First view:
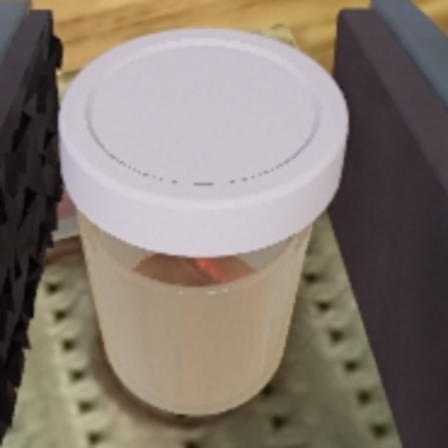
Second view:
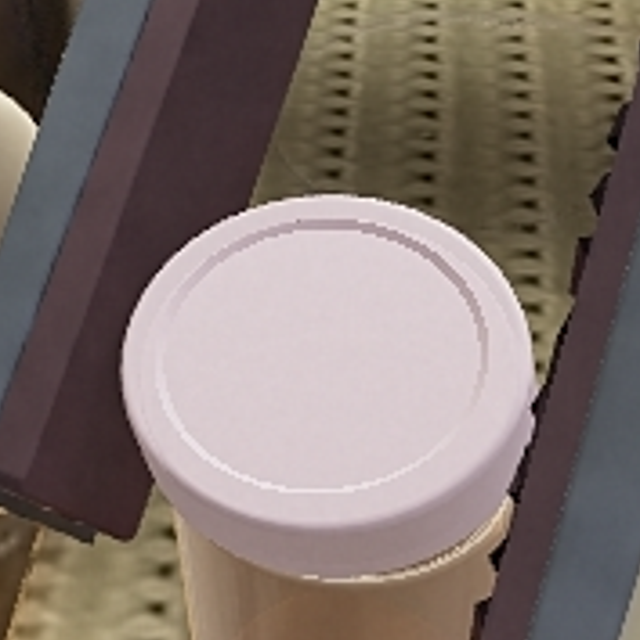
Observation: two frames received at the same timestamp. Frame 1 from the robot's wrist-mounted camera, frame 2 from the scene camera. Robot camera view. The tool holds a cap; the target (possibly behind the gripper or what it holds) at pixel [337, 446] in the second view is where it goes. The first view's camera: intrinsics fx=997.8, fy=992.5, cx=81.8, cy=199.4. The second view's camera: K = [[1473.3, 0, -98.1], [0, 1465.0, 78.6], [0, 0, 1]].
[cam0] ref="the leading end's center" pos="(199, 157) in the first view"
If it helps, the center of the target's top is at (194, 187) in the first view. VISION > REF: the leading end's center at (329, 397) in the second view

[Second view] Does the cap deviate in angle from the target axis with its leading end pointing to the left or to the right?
Right

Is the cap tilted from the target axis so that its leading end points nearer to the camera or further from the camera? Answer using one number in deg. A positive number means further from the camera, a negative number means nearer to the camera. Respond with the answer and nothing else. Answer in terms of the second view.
12.7

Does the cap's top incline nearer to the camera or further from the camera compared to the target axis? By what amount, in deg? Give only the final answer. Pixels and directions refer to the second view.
12.7 degrees nearer
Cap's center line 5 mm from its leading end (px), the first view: (200, 112)
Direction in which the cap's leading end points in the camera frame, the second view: [0.33, 0.67, 0.67]
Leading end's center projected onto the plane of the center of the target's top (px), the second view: (331, 446)
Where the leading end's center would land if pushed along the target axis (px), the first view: (198, 186)
